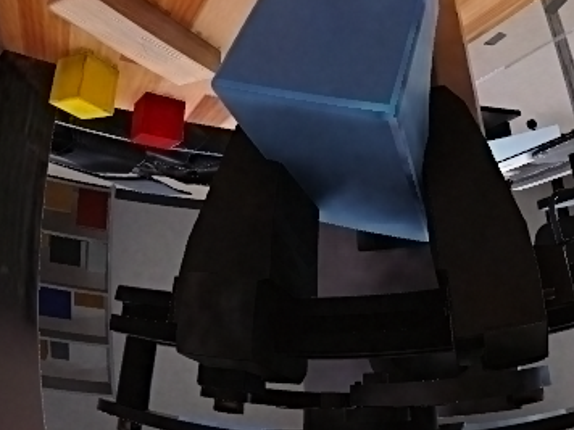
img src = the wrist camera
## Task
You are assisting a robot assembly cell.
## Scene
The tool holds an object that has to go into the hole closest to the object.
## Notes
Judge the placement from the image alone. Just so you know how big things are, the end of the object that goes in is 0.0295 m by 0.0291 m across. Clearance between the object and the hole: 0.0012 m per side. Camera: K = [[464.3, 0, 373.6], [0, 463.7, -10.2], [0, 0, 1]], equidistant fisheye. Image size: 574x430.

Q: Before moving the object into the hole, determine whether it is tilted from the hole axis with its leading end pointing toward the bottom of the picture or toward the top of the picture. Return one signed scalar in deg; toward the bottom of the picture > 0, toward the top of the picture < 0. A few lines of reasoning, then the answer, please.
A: Leading end at (387, 180)
50 mm back along its center line: (339, 66)
If it were straight, that would be at (304, 132)
The difference has a component of 67.3 px toward the top of the picture
At about 5.73 px/mm, that's 67.3 / 5.73 = 11.7 mm
Its tail end leans asin(11.7 / 50) = 14° that way, so its leading end points toward the bottom of the picture
Final answer: 14

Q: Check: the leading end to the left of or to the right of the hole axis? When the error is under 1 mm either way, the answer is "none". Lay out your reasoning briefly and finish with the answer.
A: Leading end at (387, 180), hole at (402, 195)
Gap along the axis ≈ 24.1 mm
Pushed straight in, it lands at (408, 191)
Its miss has a component of 5.6 px to the right
Scale that way ≈ 3.23 px/mm
Offset = 5.6 / 3.23 = 1.7 mm
Final answer: right

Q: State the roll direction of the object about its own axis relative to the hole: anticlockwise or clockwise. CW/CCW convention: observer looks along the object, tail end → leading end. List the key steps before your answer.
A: Across its leading end, its midline runs from (334, 171) to (443, 188)
Matched to the hole, that would run from (332, 185) to (444, 173)
So it's rolled about 17° clockwise
Final answer: clockwise

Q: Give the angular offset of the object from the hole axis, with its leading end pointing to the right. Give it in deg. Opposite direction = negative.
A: -6

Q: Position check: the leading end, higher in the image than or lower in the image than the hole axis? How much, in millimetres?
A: higher, 1.3 mm

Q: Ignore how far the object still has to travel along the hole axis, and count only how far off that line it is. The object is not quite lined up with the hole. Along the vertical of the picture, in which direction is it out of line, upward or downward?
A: Upward
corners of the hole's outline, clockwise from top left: (349, 154), (446, 137), (461, 239), (357, 252)
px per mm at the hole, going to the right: 3.2
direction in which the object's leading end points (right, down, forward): [0.18, 0.71, 0.68]
